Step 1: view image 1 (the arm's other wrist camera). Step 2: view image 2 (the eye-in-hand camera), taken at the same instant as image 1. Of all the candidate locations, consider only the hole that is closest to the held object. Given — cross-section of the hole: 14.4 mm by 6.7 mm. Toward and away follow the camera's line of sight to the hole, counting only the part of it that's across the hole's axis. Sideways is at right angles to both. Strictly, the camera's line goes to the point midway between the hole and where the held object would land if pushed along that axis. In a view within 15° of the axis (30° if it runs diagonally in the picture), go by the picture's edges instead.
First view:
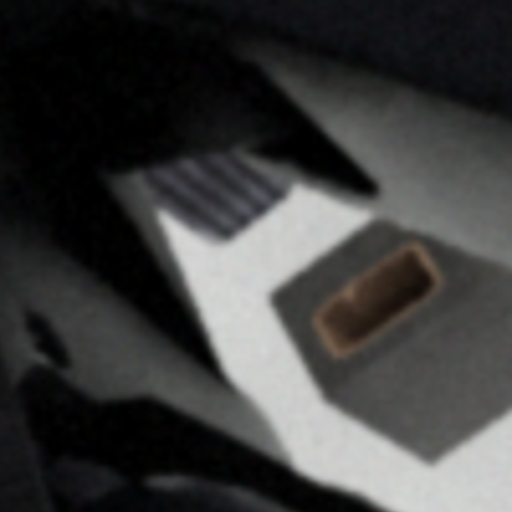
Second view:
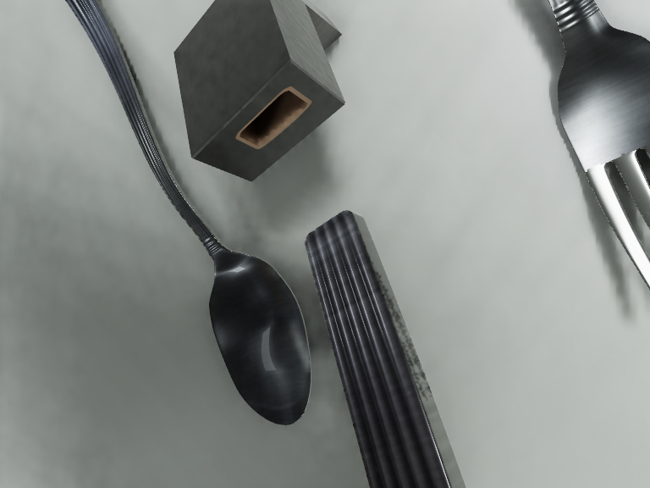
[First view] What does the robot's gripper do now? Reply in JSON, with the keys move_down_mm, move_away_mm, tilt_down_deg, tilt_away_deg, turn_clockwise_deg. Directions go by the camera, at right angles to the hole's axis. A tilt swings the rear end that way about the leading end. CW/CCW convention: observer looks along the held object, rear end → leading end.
{"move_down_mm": 0.2, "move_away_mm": -6.0, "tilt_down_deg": 1, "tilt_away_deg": 0, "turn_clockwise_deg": 1}
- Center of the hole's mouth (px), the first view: (376, 300)
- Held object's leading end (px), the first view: (250, 205)
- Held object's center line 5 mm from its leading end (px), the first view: (230, 189)
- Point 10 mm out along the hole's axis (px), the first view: (340, 274)
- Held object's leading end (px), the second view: (331, 225)
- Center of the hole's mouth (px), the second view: (273, 120)
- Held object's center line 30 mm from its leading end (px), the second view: (385, 394)
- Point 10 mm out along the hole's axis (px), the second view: (284, 159)
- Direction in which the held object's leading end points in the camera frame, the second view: [-0.26, -0.88, 0.40]
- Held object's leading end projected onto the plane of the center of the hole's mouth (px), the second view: (299, 126)
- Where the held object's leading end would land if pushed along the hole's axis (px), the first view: (341, 272)
